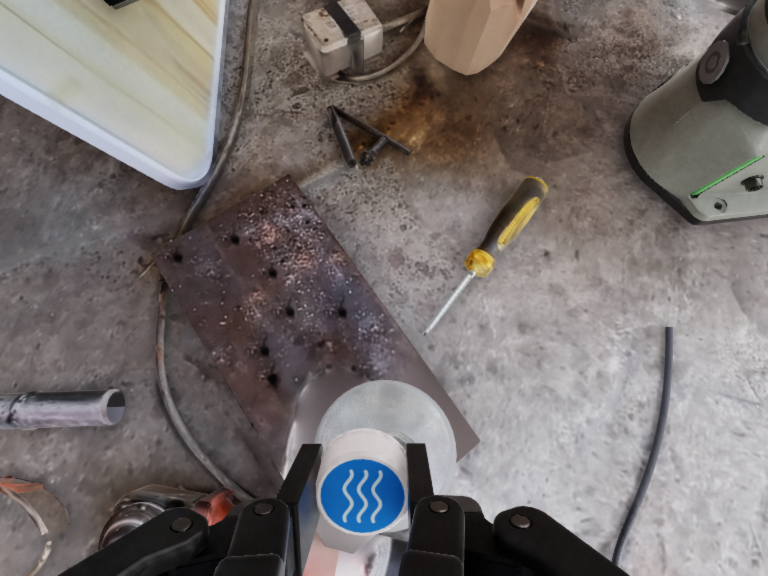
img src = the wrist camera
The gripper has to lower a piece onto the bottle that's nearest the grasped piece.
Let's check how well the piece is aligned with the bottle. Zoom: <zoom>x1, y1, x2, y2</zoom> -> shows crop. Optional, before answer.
<zoom>280, 360, 480, 560</zoom>
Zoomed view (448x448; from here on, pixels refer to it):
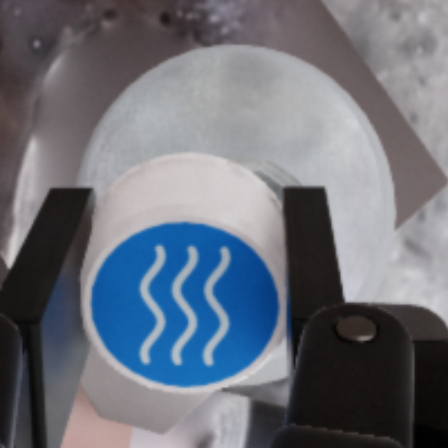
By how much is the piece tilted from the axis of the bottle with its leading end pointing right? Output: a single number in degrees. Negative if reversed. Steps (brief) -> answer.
Leading end at (190, 246)
10 mm back along its center line: (185, 287)
If it were straight, that would be at (188, 255)
The difference has a component of 2.9 px left
At about 6.9 px/mm, that's 2.9 / 6.9 = 0.4 mm
Its tail end leans asin(0.4 / 10) = 2° that way, so its leading end points right
So: +2
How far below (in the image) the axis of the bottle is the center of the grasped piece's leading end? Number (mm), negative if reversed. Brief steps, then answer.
Leading end at (190, 246), bottle at (247, 243)
Gap along the axis ≈ 10.1 mm
Pushed straight on, it lands at (191, 237)
Its miss has a component of 6.4 px up in the image
Scale that way ≈ 6.5 px/mm
Offset = 6.4 / 6.5 = 1.0 mm
So: -1.0
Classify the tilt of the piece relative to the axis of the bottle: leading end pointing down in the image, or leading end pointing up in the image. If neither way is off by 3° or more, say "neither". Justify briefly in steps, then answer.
Leading end at (190, 246)
10 mm back along its center line: (185, 287)
If it were straight, that would be at (188, 255)
The difference has a component of 33.4 px down in the image
At about 7.43 px/mm, that's 33.4 / 7.43 = 4.5 mm
Its tail end leans asin(4.5 / 10) = 27° that way, so its leading end points up in the image
So: up
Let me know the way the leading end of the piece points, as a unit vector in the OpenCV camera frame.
[0.02, -0.21, 0.98]
